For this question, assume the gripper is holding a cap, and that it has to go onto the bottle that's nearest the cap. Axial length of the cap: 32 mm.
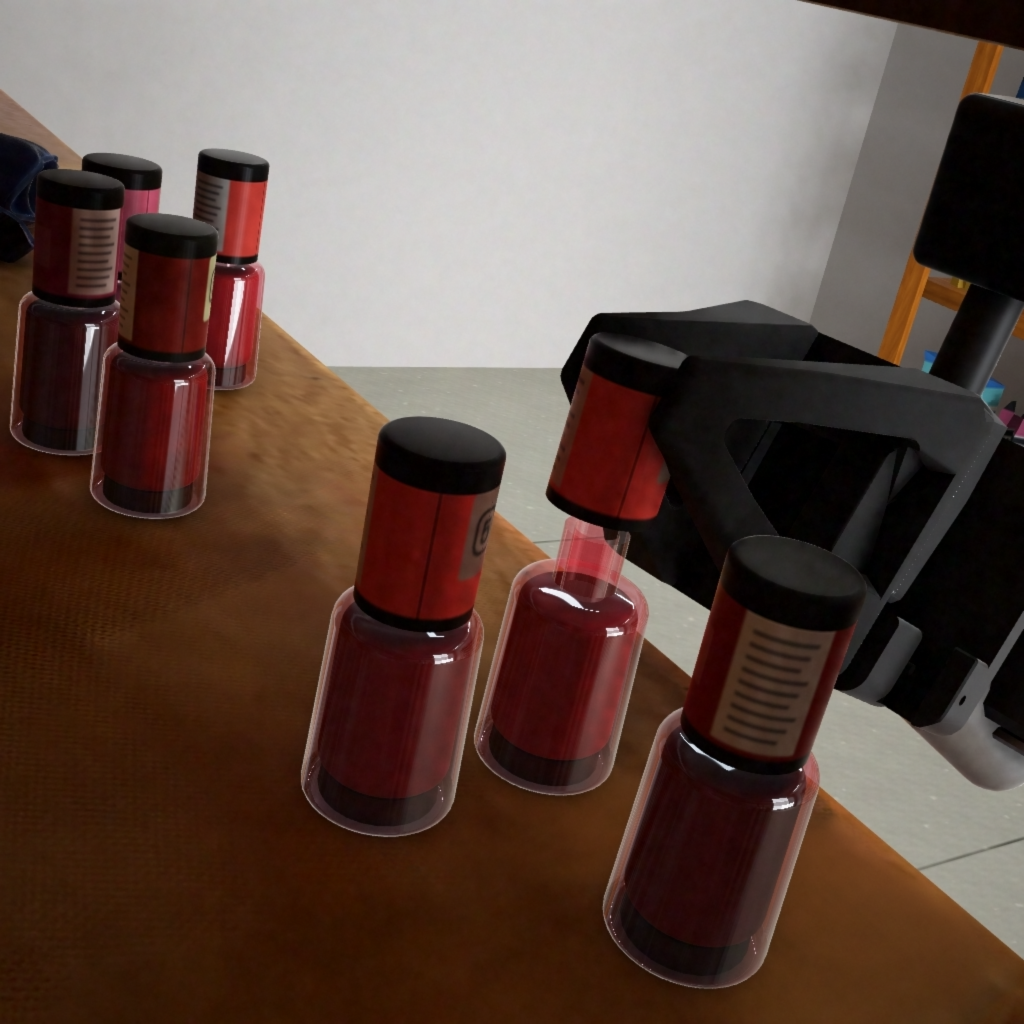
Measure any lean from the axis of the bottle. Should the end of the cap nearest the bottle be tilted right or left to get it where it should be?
right

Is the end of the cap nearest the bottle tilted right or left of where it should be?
left

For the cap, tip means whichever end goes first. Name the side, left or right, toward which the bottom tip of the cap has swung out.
left

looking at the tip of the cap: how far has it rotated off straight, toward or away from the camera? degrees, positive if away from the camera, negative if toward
-4°

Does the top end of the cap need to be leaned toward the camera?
Yes

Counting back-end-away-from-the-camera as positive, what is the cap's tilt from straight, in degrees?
4 degrees

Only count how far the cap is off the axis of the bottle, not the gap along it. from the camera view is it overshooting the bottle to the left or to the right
to the left
